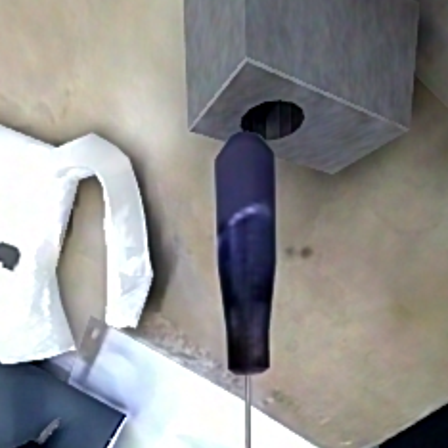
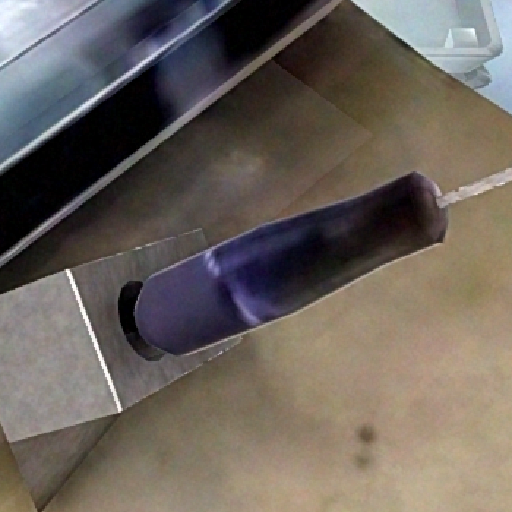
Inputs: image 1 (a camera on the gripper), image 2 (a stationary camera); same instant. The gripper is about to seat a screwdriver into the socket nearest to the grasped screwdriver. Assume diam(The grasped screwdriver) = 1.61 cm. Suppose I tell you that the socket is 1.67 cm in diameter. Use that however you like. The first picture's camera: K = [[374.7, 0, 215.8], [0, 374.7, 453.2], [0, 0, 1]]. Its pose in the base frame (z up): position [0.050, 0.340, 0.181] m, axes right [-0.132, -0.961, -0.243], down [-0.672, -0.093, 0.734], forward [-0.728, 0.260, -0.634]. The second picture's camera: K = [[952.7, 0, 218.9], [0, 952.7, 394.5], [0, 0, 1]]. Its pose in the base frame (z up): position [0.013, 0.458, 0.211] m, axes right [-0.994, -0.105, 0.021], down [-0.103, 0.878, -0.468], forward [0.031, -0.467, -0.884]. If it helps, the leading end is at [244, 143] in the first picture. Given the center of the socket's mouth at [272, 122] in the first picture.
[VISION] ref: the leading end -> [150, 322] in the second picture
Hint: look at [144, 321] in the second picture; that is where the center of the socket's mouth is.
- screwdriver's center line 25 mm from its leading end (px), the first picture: [246, 249]
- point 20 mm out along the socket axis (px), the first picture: [271, 208]
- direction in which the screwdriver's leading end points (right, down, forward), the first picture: [-0.03, -0.99, -0.16]
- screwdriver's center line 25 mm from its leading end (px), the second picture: [262, 276]
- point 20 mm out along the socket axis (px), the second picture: [230, 292]
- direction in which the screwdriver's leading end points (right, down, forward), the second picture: [-0.80, 0.27, 0.53]
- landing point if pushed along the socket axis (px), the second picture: [122, 332]
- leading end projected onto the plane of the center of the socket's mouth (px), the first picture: [244, 113]
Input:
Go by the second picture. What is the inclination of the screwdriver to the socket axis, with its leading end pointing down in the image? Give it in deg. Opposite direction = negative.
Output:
4
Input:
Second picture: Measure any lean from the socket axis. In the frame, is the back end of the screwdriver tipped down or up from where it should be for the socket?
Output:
up
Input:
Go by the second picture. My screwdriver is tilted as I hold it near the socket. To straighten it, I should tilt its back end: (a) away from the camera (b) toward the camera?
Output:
a
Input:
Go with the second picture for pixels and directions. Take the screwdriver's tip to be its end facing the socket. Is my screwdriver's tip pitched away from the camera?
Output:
Yes.
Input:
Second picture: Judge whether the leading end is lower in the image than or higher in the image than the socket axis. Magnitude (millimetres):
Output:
0.7 mm lower
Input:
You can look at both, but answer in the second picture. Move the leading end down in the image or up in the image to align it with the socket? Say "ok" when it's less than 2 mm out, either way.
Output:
ok
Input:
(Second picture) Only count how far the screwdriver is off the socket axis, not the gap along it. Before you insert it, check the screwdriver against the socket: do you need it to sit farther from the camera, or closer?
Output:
Farther
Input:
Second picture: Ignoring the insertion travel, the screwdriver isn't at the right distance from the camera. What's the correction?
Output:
Move it farther from the camera.
